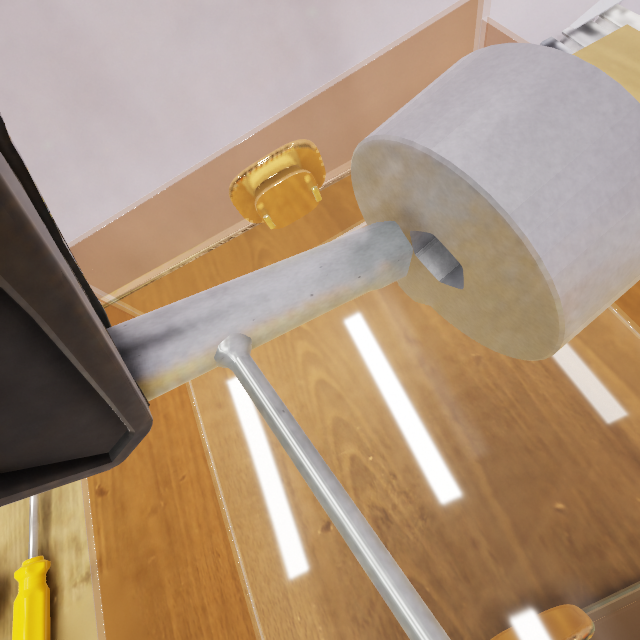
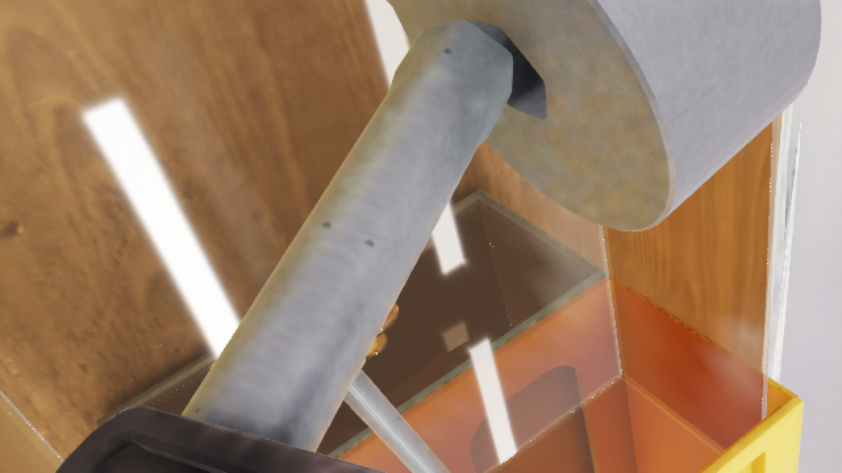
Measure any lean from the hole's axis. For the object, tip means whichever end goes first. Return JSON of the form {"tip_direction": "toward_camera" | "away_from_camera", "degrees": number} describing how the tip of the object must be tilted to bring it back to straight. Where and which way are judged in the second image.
{"tip_direction": "toward_camera", "degrees": 23}
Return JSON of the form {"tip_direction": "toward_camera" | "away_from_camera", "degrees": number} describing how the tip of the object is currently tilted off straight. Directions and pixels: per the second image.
{"tip_direction": "away_from_camera", "degrees": 23}
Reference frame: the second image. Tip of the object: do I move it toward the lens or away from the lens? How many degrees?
Toward the lens, 23°
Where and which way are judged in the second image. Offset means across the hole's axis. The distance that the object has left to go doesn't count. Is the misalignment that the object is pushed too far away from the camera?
No
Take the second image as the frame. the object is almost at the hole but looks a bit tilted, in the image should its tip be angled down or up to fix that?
its tip should be angled down.
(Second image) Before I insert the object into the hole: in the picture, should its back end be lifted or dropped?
Lifted
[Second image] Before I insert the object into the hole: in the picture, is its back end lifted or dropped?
Dropped
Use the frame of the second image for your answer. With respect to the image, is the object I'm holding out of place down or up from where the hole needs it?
up
